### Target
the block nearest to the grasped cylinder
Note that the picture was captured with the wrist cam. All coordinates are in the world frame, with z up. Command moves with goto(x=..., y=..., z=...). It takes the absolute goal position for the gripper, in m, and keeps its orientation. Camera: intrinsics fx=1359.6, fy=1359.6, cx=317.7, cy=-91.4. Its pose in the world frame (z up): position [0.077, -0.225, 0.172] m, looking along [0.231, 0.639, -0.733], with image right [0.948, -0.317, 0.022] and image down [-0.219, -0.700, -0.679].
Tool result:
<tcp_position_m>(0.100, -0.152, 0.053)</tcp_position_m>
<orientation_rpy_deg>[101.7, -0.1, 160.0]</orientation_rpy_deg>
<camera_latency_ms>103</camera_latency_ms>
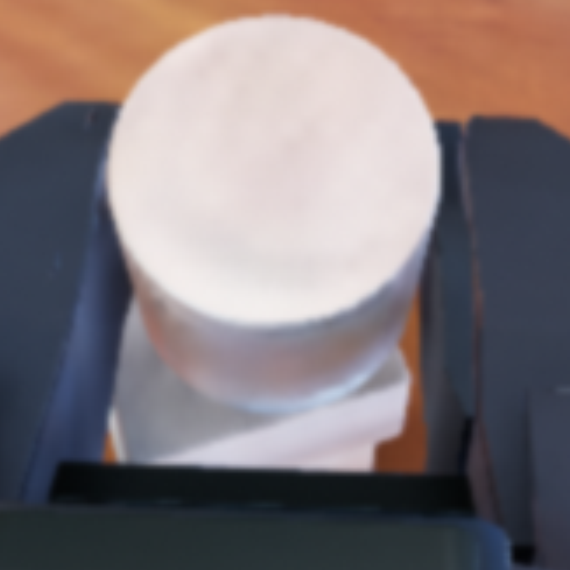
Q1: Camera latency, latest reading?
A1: 103 ms
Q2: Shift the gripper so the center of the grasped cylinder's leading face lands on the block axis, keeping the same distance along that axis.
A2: goto(x=0.096, y=-0.150, z=0.053)
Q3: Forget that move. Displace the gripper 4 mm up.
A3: goto(x=0.100, y=-0.152, z=0.057)
